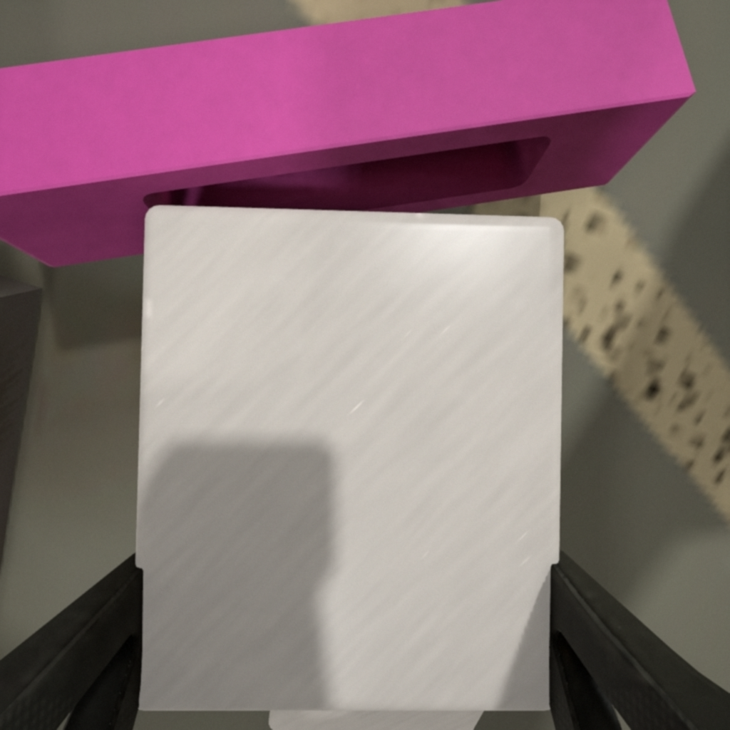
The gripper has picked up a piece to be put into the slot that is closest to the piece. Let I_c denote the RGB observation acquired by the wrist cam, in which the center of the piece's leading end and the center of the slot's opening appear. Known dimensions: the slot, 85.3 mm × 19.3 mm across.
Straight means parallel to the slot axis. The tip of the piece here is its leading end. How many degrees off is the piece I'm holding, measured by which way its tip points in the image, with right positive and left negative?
10.8°

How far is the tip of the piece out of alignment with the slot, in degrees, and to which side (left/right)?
10.8 degrees, right

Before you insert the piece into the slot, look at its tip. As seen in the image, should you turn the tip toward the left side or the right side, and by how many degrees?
The left side, 10.8 degrees

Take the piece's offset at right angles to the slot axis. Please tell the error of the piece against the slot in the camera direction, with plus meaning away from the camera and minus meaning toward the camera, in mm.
-1.7 mm

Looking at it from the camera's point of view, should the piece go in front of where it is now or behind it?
behind

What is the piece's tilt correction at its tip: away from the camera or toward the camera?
The tip needs 8.0° away from the camera.

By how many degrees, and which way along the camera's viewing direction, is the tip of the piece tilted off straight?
8.0° toward the camera
